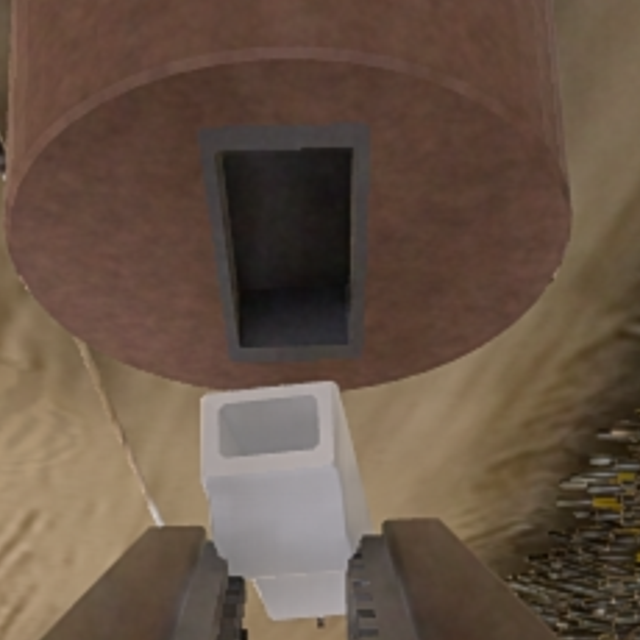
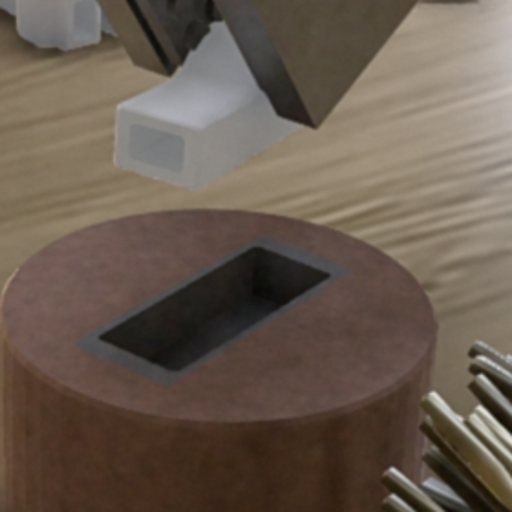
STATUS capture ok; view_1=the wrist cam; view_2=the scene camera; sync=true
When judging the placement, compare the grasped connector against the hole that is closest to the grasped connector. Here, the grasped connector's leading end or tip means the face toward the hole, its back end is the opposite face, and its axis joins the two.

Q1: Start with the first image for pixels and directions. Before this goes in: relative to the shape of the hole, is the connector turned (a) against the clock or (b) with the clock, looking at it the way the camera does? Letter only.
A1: a
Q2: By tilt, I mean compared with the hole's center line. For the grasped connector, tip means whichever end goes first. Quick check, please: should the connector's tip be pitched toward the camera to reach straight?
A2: Yes
